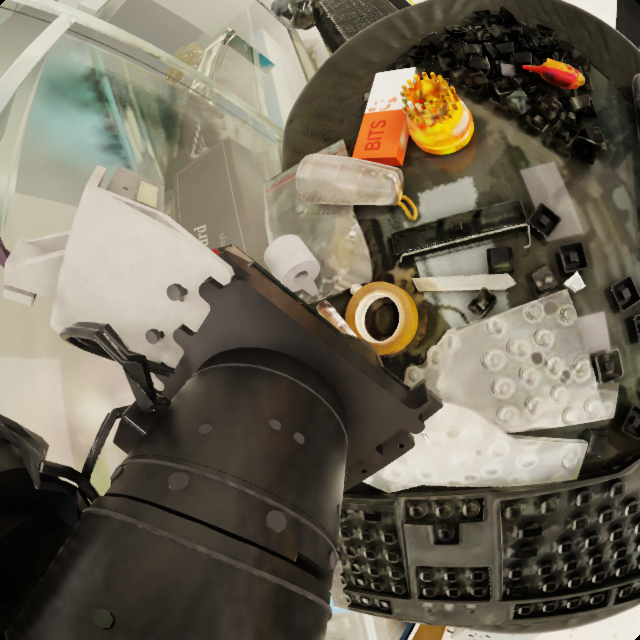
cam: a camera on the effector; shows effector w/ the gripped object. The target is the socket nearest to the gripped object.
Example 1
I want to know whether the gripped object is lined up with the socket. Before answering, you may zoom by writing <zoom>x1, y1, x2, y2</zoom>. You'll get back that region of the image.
<zoom>260, 260, 360, 360</zoom>
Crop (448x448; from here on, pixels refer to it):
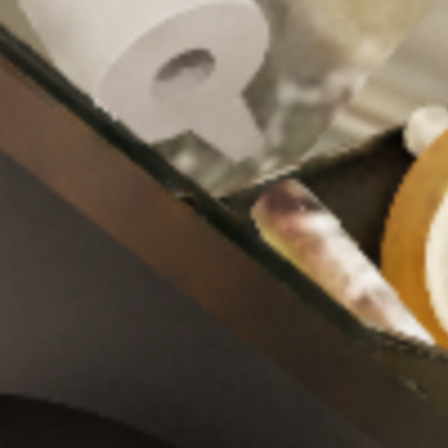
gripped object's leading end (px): (275, 200)
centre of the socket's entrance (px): (182, 75)
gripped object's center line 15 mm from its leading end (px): (330, 269)
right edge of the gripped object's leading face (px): (299, 182)
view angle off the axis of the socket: 57 degrees
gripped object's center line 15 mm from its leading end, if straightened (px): (325, 273)
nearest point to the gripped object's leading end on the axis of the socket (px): (257, 186)
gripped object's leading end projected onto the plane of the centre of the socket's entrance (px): (201, 91)
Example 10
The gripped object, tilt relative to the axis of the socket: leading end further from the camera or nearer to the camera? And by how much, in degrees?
further, 1 degree
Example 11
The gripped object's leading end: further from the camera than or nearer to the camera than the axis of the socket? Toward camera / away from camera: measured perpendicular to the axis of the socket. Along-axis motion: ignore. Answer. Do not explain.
further
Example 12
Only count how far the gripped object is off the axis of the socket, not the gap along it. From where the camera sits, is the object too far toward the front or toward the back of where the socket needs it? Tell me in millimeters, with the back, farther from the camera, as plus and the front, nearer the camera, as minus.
+7 mm
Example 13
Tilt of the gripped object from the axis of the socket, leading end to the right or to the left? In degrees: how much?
left, 4 degrees
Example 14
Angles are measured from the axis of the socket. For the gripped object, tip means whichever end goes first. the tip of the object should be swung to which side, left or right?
right
